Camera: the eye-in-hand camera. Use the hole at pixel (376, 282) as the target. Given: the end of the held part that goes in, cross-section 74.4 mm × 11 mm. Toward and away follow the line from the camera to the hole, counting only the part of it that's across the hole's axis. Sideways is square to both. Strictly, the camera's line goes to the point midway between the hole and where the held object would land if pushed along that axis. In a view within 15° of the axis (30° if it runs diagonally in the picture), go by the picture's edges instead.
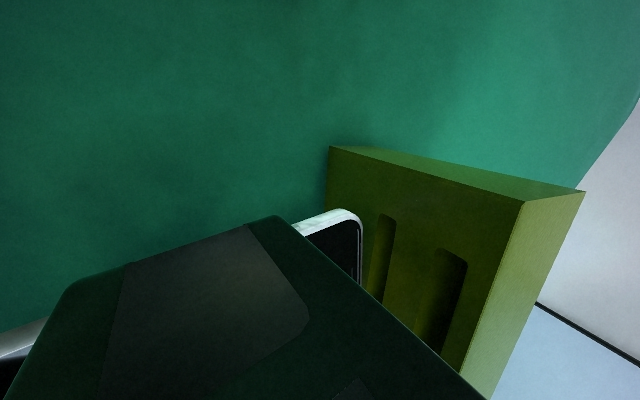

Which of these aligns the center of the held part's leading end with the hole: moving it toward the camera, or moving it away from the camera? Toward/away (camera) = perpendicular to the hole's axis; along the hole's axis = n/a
Toward
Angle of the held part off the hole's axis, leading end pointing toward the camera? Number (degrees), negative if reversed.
-1
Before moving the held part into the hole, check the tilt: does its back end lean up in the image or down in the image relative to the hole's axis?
Down
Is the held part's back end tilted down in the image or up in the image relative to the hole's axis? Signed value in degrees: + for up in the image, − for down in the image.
-12
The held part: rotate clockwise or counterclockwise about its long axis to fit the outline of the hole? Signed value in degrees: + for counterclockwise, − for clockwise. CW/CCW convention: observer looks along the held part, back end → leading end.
1
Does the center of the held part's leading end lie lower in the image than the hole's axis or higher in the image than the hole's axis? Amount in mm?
Higher, 11.2 mm
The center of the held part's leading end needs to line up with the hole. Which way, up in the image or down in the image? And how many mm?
Down, 11.2 mm
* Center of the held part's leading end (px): (357, 264)
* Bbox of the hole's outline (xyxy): [360, 210, 397, 346]
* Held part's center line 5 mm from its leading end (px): (350, 268)
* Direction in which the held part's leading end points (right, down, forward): [0.83, -0.27, 0.48]
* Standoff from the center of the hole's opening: 5.7 mm
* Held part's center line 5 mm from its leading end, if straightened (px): (349, 266)
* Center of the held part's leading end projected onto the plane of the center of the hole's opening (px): (365, 262)
